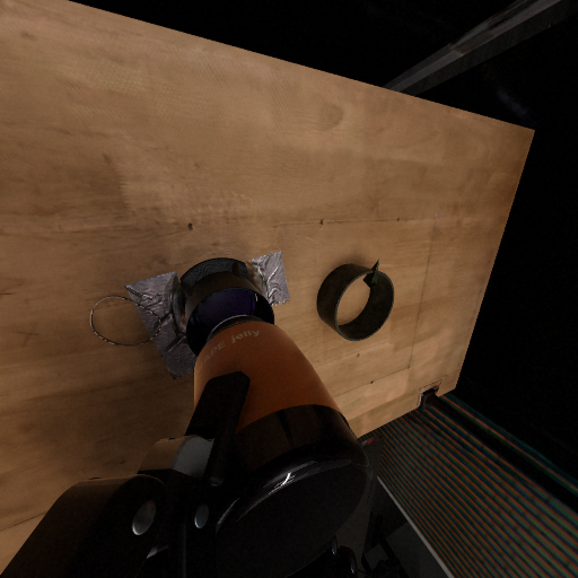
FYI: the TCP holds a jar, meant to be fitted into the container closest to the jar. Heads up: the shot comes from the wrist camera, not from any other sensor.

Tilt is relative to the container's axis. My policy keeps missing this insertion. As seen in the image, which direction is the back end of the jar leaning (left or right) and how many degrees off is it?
Left, 4 degrees
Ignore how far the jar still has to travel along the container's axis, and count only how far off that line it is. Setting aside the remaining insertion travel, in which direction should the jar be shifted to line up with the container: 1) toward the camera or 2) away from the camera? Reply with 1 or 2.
1
